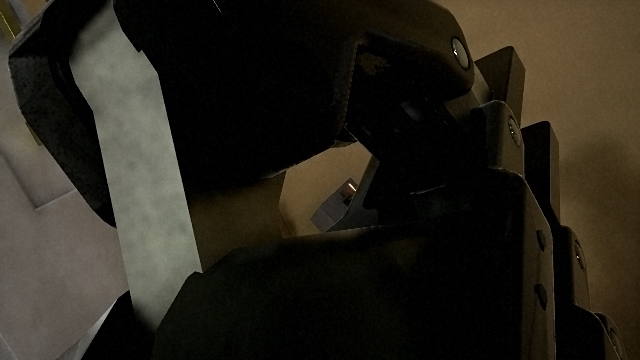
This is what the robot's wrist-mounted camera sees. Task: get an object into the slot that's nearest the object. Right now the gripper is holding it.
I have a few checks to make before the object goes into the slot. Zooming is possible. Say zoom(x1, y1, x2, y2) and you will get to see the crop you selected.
zoom(300, 160, 400, 260)
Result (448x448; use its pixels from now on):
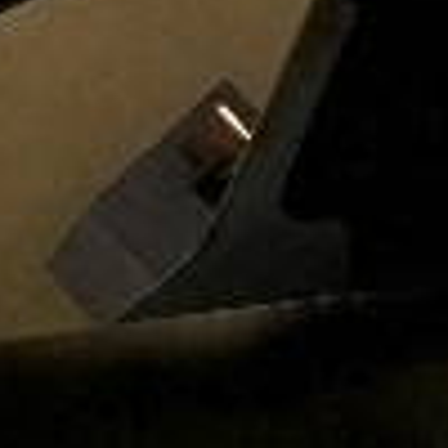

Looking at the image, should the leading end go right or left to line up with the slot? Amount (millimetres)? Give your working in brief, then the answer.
Leading end at (221, 192), slot at (258, 225)
Gap along the axis ≈ 1.7 mm
Pushed straight in, it lands at (219, 195)
Its miss has a component of 38.6 px left
Scale that way ≈ 8.19 px/mm
Offset = 38.6 / 8.19 = 4.7 mm
Answer: right, 4.7 mm

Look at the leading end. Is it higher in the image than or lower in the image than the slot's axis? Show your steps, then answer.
Leading end at (221, 192), slot at (258, 225)
Gap along the axis ≈ 1.7 mm
Pushed straight in, it lands at (219, 195)
Its miss has a component of 29.9 px up in the image
Scale that way ≈ 8.22 px/mm
Offset = 29.9 / 8.22 = 3.6 mm
Answer: higher

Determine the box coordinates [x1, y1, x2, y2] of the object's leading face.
[173, 143, 270, 242]

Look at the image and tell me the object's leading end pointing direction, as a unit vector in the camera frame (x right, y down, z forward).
[-0.12, 0.18, 0.98]

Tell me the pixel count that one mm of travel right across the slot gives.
8.2

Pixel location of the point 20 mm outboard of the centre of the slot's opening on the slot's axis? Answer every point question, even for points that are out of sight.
(291, 199)
